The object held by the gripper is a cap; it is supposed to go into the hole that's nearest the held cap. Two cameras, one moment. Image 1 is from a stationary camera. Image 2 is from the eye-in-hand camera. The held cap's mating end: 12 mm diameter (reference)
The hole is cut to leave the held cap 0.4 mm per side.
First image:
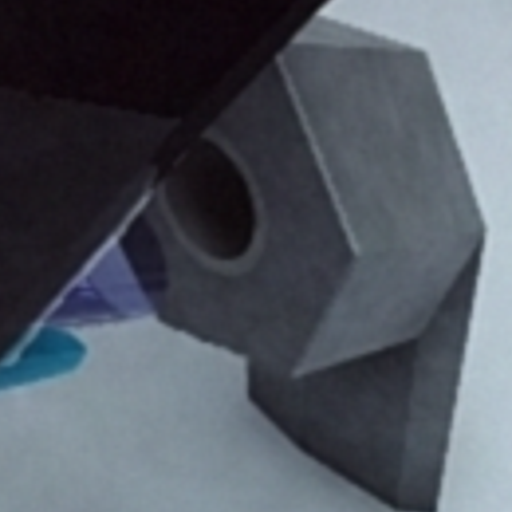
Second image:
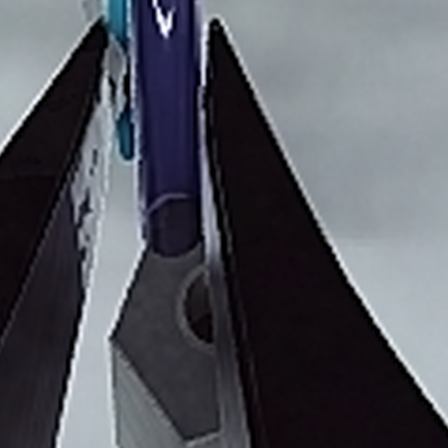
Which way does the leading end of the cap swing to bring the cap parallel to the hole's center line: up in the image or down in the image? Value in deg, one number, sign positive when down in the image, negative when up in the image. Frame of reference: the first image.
-4

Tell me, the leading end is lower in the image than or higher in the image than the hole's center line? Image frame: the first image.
lower

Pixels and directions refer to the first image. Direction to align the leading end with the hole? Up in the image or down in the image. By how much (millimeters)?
4.0 mm up

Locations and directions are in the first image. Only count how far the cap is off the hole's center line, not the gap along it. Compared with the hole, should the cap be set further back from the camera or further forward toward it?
Further back

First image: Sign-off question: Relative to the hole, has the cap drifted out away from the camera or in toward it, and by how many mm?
In toward the camera, 6.8 mm
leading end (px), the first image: (118, 255)
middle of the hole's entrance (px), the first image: (208, 199)
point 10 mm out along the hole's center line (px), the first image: (136, 207)
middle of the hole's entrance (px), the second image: (218, 304)
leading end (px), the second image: (173, 222)
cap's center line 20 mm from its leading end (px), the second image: (170, 136)
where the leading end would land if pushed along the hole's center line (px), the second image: (176, 308)
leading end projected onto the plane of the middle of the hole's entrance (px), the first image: (265, 233)
